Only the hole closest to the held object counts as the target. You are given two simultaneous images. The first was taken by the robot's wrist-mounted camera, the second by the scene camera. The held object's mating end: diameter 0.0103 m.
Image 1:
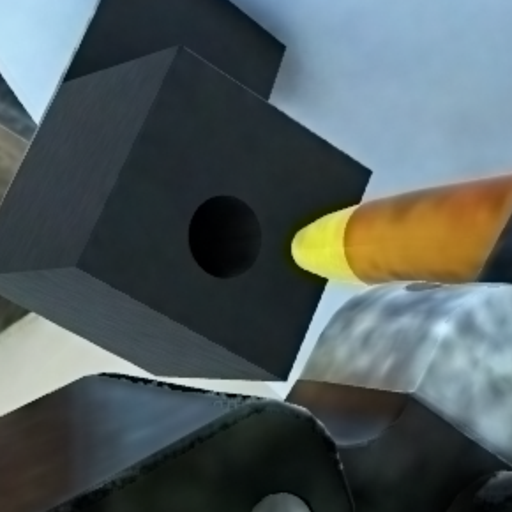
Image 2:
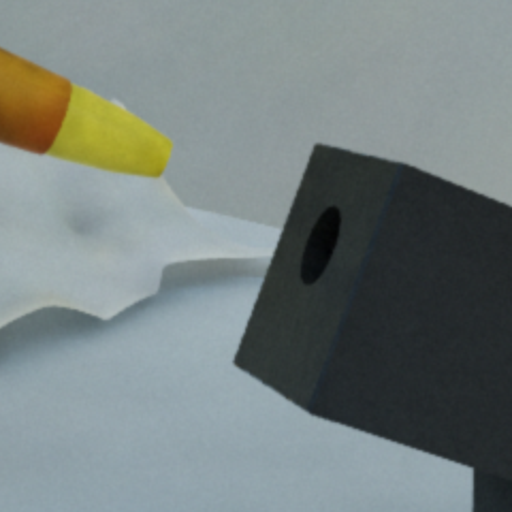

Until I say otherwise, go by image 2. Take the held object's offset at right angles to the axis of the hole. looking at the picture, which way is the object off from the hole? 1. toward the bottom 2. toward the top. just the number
2

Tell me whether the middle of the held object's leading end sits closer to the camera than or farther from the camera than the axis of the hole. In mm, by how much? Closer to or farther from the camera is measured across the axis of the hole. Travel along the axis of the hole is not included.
Closer, 0.3 mm

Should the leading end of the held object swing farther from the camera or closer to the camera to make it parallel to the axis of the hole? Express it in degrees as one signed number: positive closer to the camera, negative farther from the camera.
0
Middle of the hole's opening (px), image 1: (225, 236)
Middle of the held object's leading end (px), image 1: (307, 248)
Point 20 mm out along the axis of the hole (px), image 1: (305, 227)
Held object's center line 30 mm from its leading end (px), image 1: (462, 235)
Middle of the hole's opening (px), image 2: (320, 245)
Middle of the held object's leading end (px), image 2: (167, 160)
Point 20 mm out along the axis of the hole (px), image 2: (180, 193)
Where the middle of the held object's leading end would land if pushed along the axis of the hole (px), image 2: (329, 222)
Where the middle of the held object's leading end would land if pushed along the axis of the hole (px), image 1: (214, 257)
